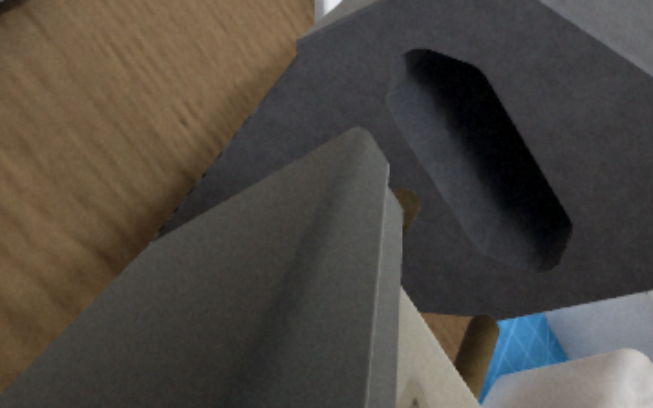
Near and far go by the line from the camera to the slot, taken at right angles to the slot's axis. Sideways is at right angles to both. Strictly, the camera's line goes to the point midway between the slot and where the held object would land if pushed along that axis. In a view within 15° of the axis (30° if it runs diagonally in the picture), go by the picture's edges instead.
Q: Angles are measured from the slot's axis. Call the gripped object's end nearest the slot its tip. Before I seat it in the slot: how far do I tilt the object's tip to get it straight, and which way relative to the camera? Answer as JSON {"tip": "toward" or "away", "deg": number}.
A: {"tip": "toward", "deg": 8}

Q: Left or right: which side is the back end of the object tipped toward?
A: Right

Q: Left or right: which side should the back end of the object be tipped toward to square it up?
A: Left

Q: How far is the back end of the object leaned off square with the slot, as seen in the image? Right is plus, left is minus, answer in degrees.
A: 2°

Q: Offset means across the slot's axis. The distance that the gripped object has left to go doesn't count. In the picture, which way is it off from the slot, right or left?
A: right
